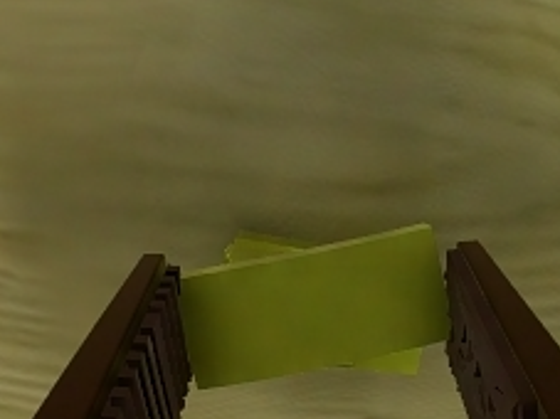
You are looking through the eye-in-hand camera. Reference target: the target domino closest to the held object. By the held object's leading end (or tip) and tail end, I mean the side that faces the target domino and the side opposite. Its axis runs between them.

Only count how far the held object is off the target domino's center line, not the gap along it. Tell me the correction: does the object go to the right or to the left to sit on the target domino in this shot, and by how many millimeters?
To the right, 2 millimeters

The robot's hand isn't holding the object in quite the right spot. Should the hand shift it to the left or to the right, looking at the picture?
It should shift it to the right.

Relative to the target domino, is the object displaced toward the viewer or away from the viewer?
Toward the viewer

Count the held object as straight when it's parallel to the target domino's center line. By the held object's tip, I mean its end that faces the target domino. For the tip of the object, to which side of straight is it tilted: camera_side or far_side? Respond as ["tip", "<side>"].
["tip", "far_side"]

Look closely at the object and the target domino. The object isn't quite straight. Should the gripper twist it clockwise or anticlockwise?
clockwise

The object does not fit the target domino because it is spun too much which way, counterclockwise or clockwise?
counterclockwise
